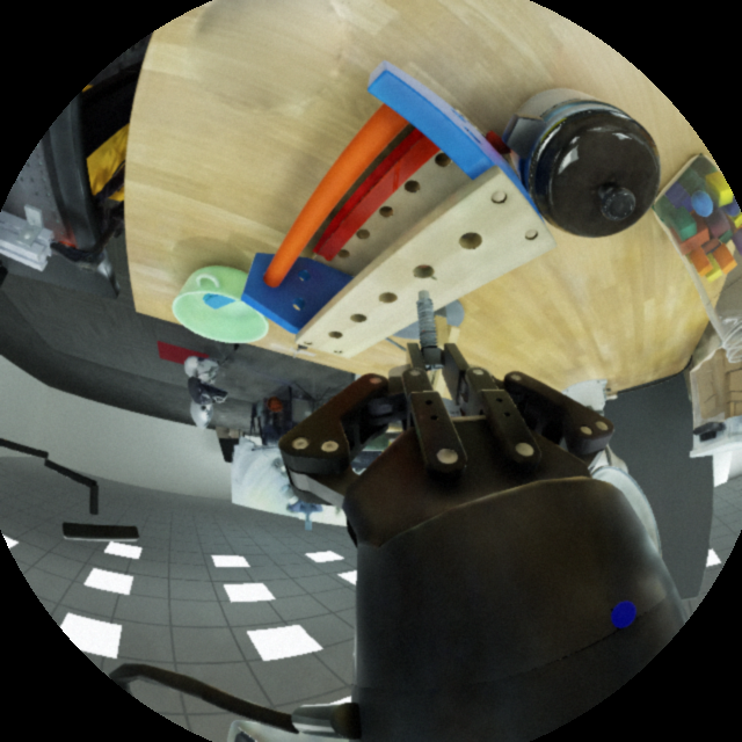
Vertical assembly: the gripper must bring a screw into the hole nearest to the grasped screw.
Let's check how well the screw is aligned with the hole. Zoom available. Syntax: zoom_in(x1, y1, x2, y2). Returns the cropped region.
zoom_in(350, 250, 480, 380)
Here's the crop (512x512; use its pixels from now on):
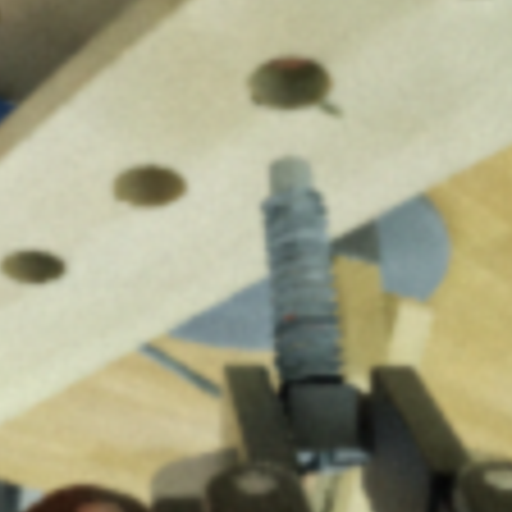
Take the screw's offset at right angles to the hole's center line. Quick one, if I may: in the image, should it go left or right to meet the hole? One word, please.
right
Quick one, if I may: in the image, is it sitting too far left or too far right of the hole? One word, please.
left
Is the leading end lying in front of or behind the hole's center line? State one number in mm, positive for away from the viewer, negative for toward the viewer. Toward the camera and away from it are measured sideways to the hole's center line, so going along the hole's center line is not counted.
4.1
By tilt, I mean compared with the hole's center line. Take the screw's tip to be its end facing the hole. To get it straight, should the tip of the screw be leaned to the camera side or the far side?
Lean it 9° to the far side.
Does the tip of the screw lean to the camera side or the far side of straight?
It leans to the camera side, by 9°.
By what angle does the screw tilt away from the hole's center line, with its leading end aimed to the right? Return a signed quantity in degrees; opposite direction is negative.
-1
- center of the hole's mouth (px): (289, 85)
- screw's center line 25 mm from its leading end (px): (304, 303)
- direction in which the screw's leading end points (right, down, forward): [-0.03, -0.98, 0.20]
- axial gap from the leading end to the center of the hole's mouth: 14.0 mm
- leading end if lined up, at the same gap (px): (296, 149)
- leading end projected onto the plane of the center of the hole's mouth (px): (283, 100)
